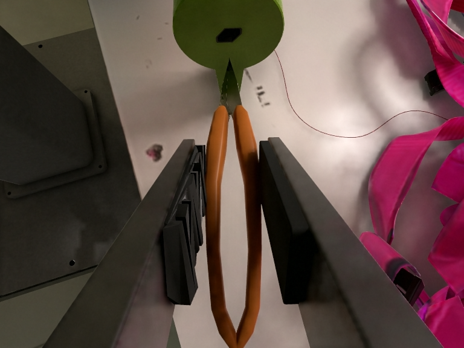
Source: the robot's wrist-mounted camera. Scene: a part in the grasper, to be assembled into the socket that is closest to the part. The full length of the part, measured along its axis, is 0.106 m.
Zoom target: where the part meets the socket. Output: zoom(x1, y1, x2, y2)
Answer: zoom(180, 0, 310, 130)
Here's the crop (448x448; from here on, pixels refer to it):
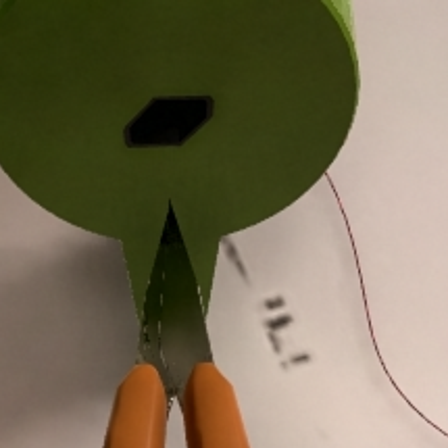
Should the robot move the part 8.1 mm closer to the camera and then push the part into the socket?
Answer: No. Swing the part's back end 6.6 deg farther from the camera, pivoting on its leading end. Then make that move, and guide it straight in.
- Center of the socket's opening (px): (167, 122)
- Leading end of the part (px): (169, 204)
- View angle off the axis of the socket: 46.2 deg
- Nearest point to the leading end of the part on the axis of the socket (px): (169, 156)
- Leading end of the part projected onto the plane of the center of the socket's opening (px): (168, 172)
